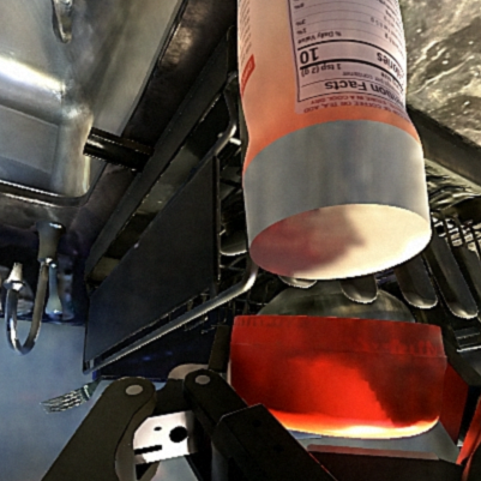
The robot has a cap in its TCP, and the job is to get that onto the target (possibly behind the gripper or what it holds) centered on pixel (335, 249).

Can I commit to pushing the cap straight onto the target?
Not yet. Swing the cap's back end 7° right and 11° toward the camera, pivoting on its leading end. Shift the cap 3.9 mm right and 2.7 mm toward the camera. Then push it straight on.
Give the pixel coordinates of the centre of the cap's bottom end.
[331, 322]
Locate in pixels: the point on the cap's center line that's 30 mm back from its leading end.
[328, 404]
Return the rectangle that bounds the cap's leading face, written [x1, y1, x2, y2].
[234, 315, 440, 327]
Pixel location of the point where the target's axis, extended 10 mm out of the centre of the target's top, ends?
[338, 274]
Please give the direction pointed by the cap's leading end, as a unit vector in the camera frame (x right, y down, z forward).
[0.06, -0.99, 0.10]
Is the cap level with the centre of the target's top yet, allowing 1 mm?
No
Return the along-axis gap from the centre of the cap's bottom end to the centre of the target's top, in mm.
27.6 mm
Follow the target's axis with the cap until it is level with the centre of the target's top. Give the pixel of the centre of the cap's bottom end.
[325, 253]
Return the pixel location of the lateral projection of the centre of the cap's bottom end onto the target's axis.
[342, 319]
